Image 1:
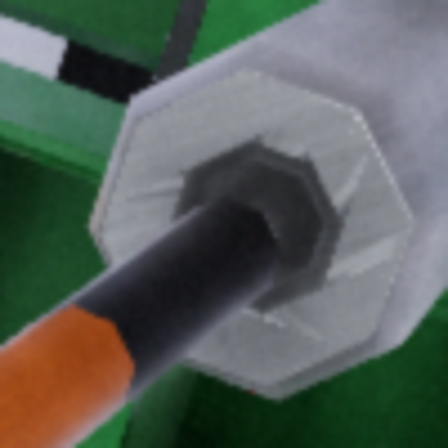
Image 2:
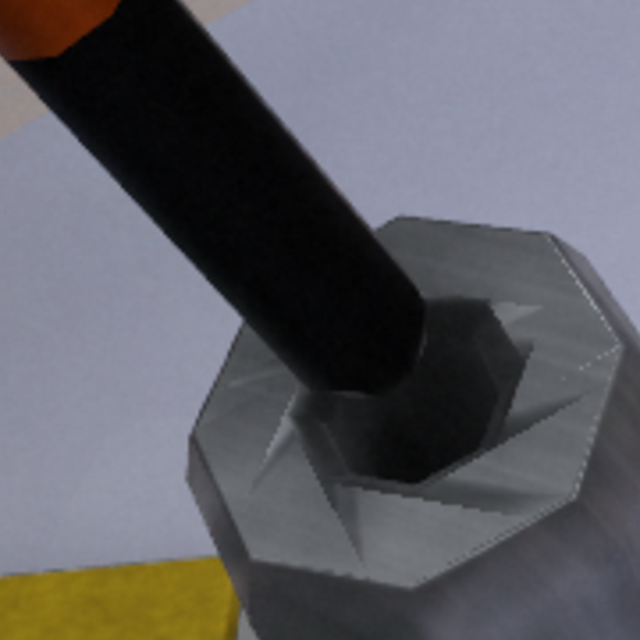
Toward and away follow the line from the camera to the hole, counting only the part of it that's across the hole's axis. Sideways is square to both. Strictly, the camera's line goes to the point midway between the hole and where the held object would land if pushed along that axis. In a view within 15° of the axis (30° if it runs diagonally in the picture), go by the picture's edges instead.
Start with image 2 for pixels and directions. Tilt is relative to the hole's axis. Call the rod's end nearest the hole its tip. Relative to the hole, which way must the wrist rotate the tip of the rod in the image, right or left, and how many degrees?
Left, 11.2 degrees

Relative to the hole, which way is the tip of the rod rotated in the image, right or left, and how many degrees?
Right, 11.2 degrees

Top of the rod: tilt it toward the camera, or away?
Toward
